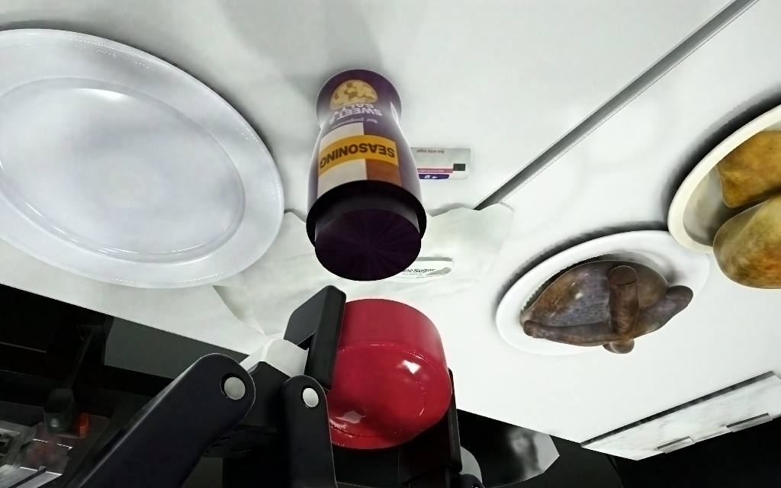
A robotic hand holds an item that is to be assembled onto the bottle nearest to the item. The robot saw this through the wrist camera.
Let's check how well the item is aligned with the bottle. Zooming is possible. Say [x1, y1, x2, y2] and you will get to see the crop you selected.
[210, 140, 520, 450]
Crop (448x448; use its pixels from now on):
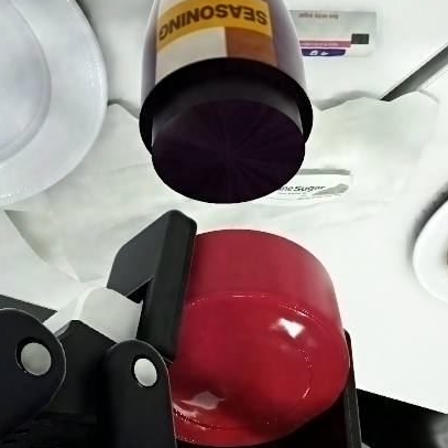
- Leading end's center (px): (232, 309)
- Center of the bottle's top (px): (229, 156)
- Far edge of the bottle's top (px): (232, 204)
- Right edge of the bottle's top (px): (306, 151)
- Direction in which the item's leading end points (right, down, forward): [-0.07, -0.52, 0.85]
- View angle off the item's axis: 46°
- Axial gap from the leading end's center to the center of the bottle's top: 41.2 mm
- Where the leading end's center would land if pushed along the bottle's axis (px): (224, 178)
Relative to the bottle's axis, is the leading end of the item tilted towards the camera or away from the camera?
Away
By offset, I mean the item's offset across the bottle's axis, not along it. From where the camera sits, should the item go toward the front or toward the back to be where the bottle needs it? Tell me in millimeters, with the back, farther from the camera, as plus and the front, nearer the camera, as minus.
-9.2 mm
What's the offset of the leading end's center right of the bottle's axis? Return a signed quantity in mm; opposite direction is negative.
-1.6
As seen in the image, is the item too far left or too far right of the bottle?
Too far left
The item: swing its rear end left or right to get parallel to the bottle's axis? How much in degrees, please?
1° right
